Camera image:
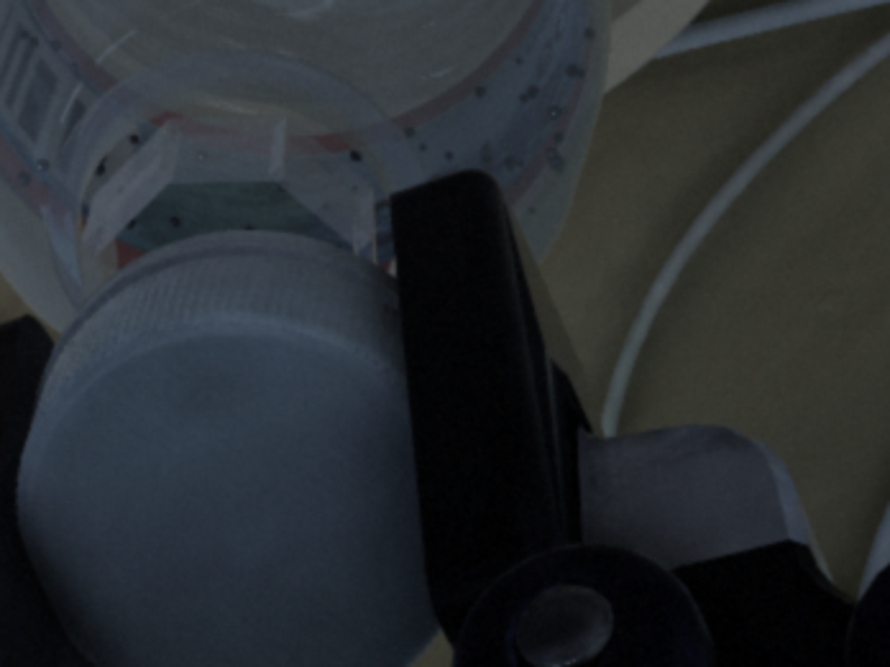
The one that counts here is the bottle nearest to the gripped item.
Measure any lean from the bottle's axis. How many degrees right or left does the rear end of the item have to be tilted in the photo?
3° right.
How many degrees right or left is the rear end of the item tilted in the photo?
3° left.
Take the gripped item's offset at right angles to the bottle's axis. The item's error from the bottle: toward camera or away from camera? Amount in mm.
Toward camera, 4.4 mm.
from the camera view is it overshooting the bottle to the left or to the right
to the right
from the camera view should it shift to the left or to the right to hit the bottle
to the left
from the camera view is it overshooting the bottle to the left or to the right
to the right
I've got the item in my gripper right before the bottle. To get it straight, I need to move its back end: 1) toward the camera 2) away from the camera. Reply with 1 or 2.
2
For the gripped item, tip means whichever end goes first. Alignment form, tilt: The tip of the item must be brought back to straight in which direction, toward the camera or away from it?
The tip must be brought back 6° toward the camera.
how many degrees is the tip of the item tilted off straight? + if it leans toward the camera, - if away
-6°
